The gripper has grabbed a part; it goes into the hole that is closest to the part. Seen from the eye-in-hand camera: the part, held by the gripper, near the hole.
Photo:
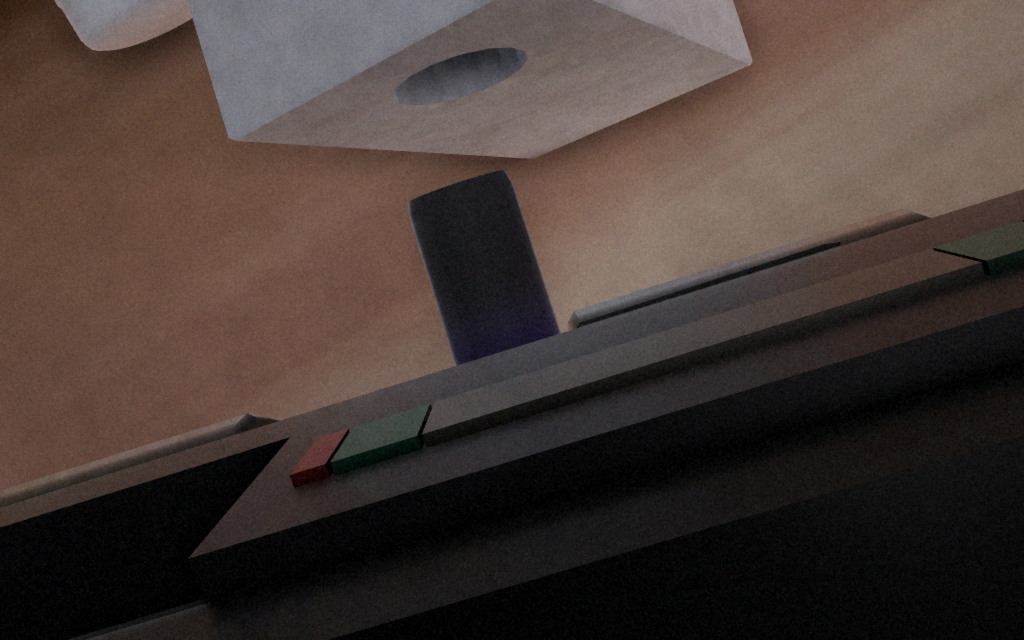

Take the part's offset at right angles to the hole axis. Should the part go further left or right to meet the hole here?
right

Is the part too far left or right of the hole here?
left

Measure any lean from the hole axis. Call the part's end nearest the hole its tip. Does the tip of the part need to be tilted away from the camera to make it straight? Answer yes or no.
yes

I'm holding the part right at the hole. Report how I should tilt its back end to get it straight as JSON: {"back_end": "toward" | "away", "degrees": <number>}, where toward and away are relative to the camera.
{"back_end": "toward", "degrees": 7}

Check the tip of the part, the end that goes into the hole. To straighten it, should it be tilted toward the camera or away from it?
Away from it
